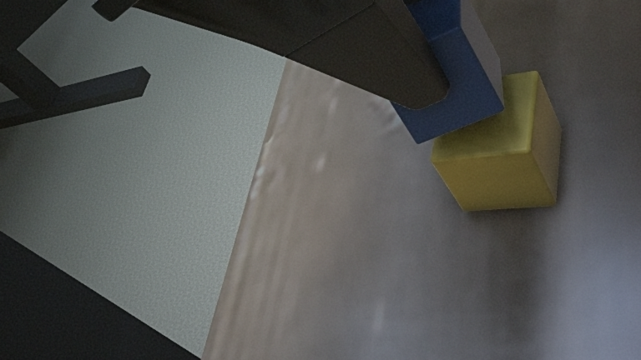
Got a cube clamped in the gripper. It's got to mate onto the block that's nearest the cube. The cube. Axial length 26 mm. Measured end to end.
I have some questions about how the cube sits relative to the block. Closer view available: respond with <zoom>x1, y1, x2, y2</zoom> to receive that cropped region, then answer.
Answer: <zoom>400, 0, 610, 210</zoom>
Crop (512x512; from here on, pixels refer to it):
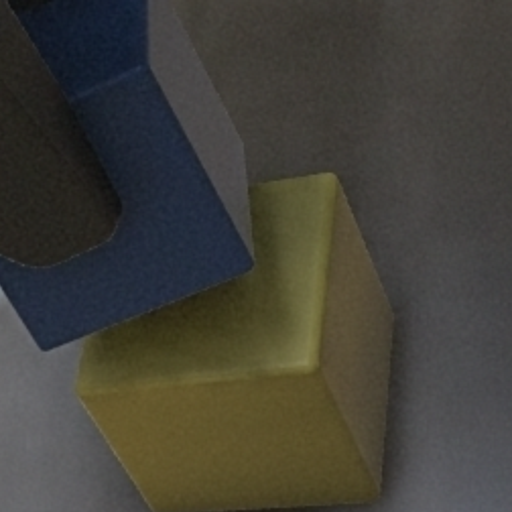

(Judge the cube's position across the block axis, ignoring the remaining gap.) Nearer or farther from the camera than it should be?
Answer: farther

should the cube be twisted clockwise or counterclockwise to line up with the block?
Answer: clockwise

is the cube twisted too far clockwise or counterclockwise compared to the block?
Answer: counterclockwise

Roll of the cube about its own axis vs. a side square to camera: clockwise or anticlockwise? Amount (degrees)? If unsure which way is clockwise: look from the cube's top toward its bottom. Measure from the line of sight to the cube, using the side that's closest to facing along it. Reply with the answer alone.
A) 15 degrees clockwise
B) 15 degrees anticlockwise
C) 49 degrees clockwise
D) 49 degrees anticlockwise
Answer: A
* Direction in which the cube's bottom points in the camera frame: [0.52, 0.70, 0.48]
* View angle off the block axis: 43 degrees

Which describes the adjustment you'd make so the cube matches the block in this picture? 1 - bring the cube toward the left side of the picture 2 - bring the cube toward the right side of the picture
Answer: 2
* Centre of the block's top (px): (203, 279)

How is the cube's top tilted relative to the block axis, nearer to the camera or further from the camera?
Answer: Further

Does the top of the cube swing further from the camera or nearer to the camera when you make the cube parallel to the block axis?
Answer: Nearer
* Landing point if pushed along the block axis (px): (169, 291)
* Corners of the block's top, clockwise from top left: (104, 202), (337, 166), (317, 368), (69, 393)
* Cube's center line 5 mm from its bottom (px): (125, 212)
